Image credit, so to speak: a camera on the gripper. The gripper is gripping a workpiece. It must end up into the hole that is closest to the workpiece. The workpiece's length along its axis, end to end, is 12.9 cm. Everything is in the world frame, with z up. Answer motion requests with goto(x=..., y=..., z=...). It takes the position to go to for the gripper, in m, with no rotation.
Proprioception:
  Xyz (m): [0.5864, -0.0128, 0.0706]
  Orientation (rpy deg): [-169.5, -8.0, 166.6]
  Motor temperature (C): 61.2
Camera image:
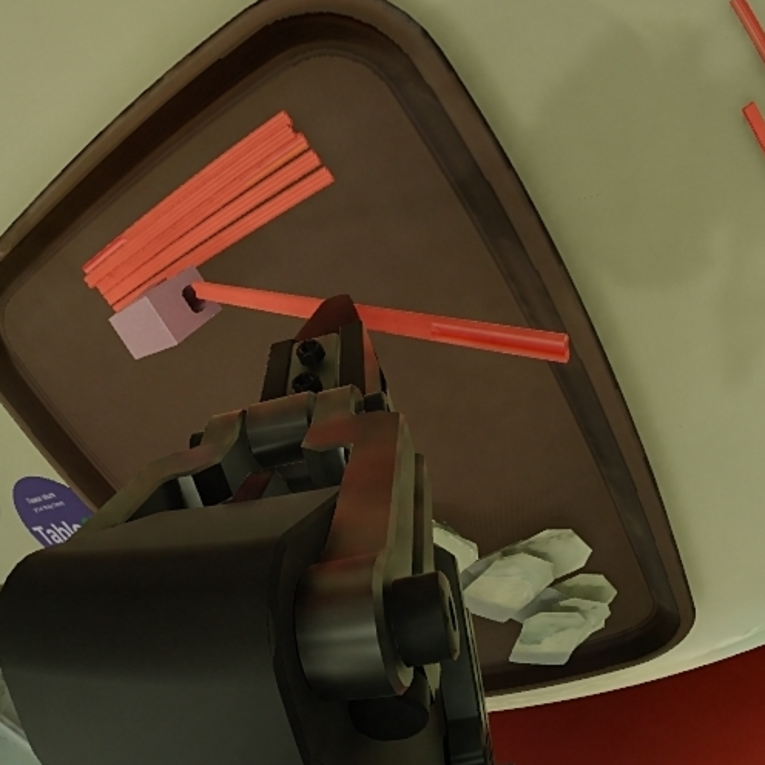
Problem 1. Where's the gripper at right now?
[0.5864, -0.0128, 0.0706]
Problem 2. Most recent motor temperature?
61.2 C
